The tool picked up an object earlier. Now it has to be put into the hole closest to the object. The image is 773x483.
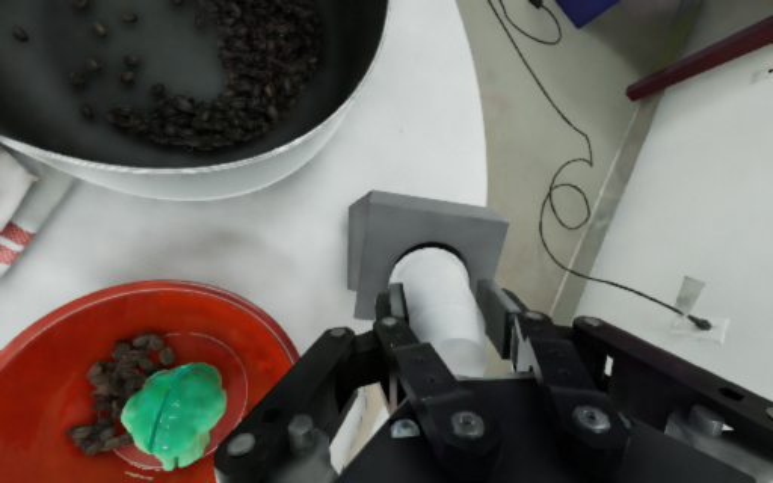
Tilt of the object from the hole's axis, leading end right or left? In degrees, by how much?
left, 1°
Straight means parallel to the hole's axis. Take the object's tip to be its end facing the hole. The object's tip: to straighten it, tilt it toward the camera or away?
Away, by 3°.
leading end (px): [428, 284]
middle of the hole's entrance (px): [430, 279]
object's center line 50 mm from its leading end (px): [445, 335]
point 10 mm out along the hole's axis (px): [432, 287]
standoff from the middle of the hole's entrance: 2.6 mm
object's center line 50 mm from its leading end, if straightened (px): [441, 332]
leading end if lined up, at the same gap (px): [431, 281]
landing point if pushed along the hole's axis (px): [428, 282]
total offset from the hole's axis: 2.4 mm
